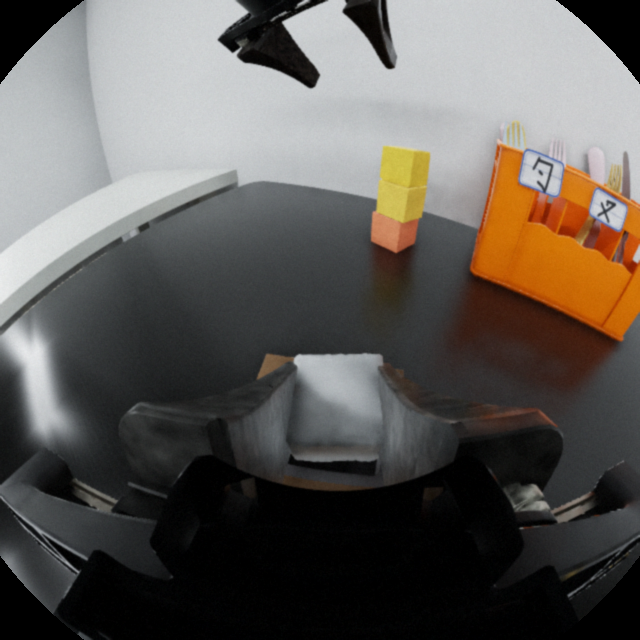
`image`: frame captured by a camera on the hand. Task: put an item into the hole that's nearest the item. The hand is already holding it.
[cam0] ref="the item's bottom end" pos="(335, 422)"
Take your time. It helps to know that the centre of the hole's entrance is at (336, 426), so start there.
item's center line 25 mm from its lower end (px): (336, 397)
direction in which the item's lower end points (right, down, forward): [0.05, 0.65, 0.76]
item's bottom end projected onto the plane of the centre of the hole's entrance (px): (335, 424)
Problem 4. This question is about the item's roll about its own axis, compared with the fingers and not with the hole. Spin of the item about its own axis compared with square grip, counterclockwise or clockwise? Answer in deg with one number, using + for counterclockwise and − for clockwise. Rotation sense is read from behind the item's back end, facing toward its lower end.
0
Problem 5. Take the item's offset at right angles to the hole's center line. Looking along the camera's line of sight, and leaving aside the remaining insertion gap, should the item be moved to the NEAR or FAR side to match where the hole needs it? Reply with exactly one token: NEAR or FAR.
NEAR
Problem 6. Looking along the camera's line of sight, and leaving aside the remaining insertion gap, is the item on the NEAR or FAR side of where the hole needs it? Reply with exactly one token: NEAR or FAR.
FAR
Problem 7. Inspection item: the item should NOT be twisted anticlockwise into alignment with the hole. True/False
True
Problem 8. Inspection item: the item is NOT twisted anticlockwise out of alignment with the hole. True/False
False
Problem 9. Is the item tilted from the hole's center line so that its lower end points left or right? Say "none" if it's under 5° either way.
none
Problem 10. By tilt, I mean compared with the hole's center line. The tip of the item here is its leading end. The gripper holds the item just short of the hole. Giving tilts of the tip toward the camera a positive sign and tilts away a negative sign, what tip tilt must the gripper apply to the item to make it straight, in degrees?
+6°
